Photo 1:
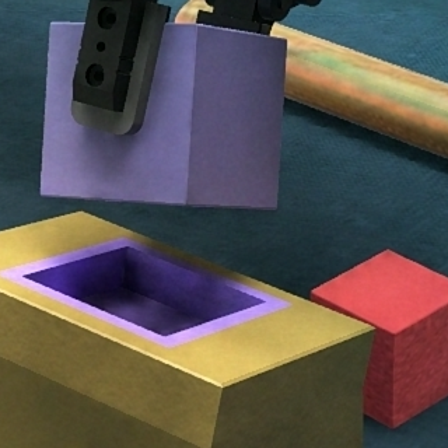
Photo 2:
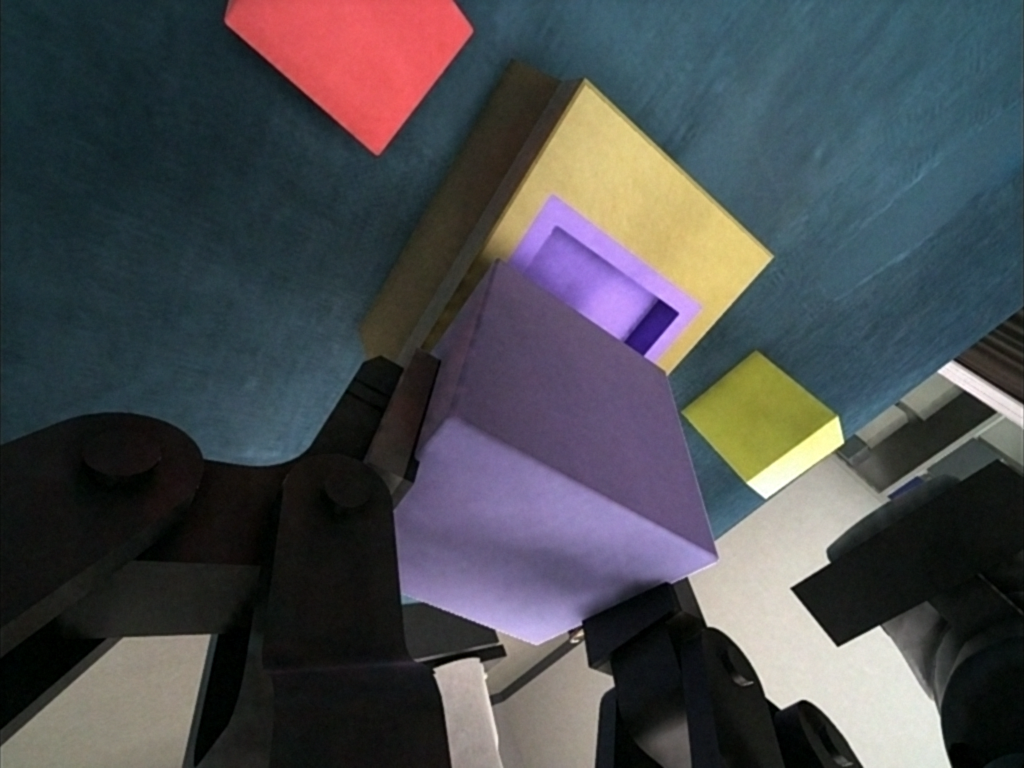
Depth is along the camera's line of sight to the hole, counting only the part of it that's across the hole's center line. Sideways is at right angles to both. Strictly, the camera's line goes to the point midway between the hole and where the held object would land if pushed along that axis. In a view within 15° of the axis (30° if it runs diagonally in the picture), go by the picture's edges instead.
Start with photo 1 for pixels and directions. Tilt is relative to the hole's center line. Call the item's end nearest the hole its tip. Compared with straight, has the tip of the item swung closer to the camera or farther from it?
closer
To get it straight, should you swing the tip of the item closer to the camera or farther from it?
farther
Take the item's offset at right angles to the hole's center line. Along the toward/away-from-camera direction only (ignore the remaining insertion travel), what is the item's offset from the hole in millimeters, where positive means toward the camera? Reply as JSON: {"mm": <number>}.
{"mm": -18.6}
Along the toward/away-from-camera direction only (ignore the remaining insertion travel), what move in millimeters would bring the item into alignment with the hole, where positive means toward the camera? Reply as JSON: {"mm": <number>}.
{"mm": 18.6}
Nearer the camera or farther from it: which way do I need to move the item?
Nearer the camera.
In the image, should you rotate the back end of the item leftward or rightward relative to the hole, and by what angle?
Rightward, 7°
